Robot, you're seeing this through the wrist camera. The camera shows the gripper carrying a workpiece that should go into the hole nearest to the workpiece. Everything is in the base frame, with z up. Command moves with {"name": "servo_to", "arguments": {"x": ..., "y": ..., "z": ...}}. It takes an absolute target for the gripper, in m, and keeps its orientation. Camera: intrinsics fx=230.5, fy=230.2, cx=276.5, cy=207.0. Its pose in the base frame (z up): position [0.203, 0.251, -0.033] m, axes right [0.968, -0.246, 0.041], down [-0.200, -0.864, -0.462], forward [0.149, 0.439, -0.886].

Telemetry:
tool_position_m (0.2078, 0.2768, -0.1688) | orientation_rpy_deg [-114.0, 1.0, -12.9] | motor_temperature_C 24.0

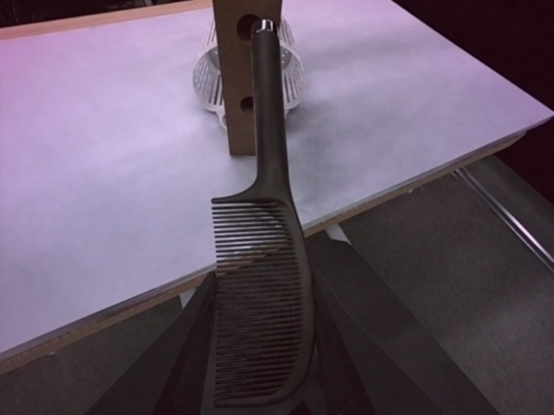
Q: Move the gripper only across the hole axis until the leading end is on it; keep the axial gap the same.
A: {"name": "servo_to", "arguments": {"x": 0.1989, "y": 0.2784, "z": -0.1779}}

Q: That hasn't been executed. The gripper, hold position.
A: {"name": "servo_to", "arguments": {"x": 0.2078, "y": 0.2768, "z": -0.1688}}
